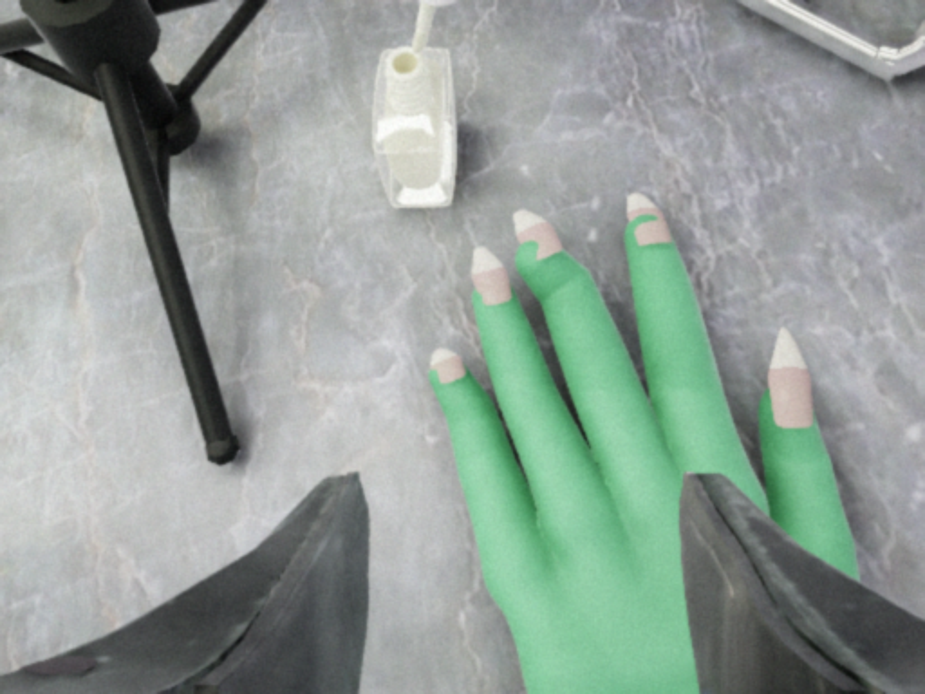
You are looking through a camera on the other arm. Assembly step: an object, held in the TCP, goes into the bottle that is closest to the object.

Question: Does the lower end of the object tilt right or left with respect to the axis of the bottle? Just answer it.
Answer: Left
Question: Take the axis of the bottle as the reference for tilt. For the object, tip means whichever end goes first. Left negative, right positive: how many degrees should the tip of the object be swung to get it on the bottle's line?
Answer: 16°
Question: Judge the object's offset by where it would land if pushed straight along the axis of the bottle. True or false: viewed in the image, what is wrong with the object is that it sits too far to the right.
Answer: True
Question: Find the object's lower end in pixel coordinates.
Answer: [417, 51]
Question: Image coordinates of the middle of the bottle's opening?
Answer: [405, 62]
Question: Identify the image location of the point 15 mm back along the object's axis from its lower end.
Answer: [426, 13]
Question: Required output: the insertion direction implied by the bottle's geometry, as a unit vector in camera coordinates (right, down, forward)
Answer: [0.09, 0.37, 0.92]
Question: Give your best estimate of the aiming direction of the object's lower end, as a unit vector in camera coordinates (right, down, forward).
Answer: [-0.19, 0.34, 0.92]
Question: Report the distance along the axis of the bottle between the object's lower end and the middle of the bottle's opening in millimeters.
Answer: 2 mm
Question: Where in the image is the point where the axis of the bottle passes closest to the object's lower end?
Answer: [404, 58]
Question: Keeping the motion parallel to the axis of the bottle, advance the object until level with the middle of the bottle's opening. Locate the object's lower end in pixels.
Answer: [418, 55]
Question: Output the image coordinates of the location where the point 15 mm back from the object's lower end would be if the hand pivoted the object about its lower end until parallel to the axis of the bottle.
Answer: [409, 11]
